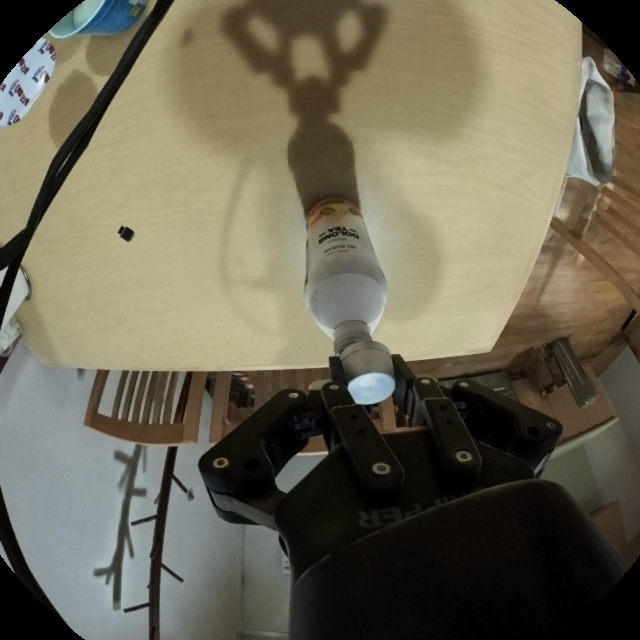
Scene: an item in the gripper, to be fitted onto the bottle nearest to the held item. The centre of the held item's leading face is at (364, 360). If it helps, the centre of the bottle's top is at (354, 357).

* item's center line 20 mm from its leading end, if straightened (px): (368, 388)
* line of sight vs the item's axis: 47°
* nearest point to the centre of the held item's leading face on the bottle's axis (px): (356, 367)
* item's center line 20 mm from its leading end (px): (369, 385)
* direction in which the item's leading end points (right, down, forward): [-0.02, -0.60, 0.80]
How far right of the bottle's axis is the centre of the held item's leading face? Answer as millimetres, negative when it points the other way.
6
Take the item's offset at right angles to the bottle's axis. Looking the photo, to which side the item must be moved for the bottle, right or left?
Left
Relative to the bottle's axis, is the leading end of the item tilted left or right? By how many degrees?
left, 2°
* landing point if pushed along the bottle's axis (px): (363, 350)
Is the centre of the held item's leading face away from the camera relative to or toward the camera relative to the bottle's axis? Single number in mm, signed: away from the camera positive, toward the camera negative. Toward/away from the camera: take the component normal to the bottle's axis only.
-6
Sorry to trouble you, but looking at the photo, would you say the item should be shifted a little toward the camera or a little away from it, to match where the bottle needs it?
away
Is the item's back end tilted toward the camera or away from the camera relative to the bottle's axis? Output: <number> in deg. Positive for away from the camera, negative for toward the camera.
-8
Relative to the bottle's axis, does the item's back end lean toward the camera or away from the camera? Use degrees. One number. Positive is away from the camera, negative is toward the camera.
-8
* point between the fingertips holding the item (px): (363, 370)
